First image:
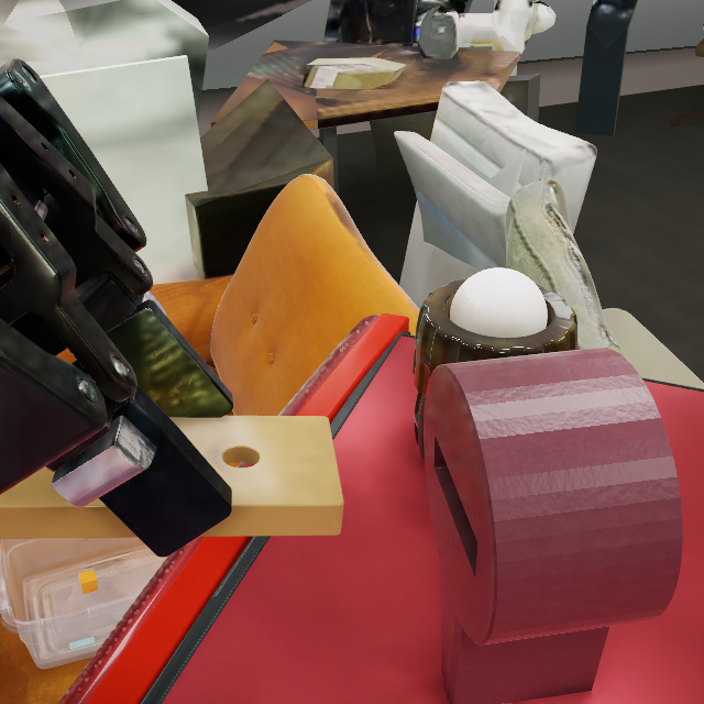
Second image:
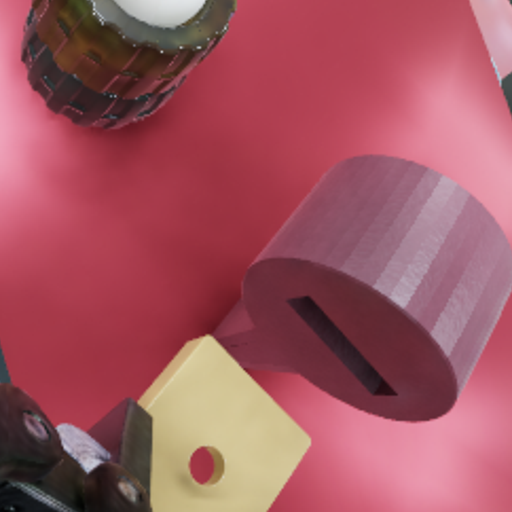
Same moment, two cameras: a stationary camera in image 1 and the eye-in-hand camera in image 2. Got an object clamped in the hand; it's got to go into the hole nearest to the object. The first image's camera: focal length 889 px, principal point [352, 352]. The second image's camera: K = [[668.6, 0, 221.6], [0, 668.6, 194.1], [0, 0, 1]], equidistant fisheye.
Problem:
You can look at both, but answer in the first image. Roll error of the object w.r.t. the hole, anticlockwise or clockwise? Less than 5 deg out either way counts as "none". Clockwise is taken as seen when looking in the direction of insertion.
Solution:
none
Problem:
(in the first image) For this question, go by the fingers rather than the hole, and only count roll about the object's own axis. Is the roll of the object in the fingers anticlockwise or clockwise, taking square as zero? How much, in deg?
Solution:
Clockwise, 1 deg
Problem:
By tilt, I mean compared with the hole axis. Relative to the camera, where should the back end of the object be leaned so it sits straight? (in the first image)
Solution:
Away from the camera
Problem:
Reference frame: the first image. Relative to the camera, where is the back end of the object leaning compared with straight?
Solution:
Toward the camera
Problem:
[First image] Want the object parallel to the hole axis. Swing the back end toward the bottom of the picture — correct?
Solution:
Yes
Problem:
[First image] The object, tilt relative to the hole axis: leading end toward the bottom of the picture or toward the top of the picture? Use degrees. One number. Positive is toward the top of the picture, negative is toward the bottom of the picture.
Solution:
-7
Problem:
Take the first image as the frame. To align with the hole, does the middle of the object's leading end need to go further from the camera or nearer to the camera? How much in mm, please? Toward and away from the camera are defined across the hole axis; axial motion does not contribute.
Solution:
Nearer, 11 mm
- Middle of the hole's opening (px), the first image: [453, 501]
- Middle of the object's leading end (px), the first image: [334, 471]
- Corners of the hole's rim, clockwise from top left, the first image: [434, 434], [477, 542], [475, 578], [433, 467]
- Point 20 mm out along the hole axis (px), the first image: [375, 511]
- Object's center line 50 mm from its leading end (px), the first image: [139, 471]
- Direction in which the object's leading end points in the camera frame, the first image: [0.99, 0.02, 0.15]
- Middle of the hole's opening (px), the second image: [343, 349]
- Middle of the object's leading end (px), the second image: [252, 390]
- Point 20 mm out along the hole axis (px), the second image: [304, 405]
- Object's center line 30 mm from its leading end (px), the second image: [183, 483]
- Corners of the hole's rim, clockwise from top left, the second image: [284, 299], [308, 295], [398, 395], [372, 395]
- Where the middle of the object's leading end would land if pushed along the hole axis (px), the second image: [311, 310]
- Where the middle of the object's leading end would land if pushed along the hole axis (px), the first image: [439, 459]
